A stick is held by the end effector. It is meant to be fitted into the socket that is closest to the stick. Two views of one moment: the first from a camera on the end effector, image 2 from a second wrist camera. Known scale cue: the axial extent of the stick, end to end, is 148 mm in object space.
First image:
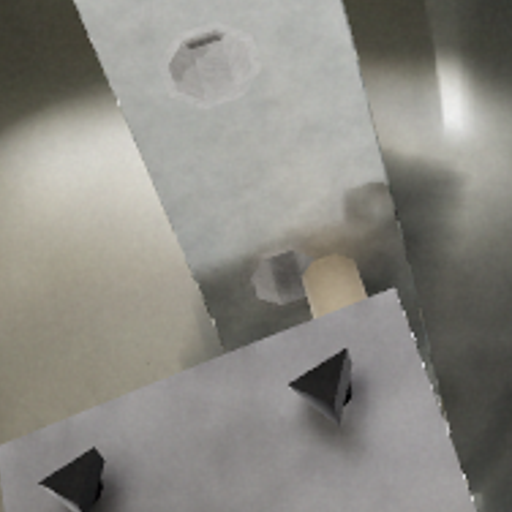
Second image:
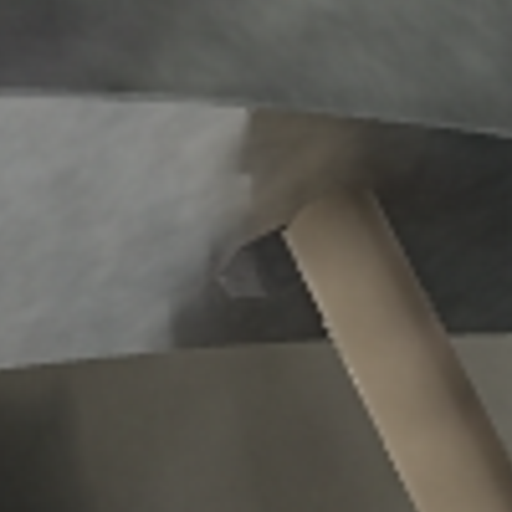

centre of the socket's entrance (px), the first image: (286, 278)
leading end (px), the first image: (330, 276)
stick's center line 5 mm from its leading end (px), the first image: (336, 294)
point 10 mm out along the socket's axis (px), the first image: (296, 316)
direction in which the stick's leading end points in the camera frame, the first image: [-0.20, -0.75, 0.63]
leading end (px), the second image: (331, 221)
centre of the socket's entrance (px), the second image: (276, 261)
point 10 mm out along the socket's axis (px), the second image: (309, 331)
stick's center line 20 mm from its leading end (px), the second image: (404, 368)
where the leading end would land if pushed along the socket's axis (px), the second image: (327, 214)
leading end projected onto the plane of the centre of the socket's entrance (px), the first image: (329, 272)

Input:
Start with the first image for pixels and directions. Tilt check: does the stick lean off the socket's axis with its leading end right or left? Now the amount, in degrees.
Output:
0 degrees

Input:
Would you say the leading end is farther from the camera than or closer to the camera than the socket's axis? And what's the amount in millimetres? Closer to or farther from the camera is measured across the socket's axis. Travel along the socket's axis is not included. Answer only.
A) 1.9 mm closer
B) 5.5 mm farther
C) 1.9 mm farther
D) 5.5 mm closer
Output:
C

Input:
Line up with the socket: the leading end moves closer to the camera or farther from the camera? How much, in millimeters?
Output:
1.9 mm closer

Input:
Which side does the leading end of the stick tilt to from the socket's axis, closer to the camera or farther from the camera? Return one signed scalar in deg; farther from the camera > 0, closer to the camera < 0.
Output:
0

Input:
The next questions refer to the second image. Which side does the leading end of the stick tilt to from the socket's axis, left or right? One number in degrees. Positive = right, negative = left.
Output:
0

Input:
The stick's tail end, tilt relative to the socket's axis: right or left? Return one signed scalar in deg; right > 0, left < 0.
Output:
0
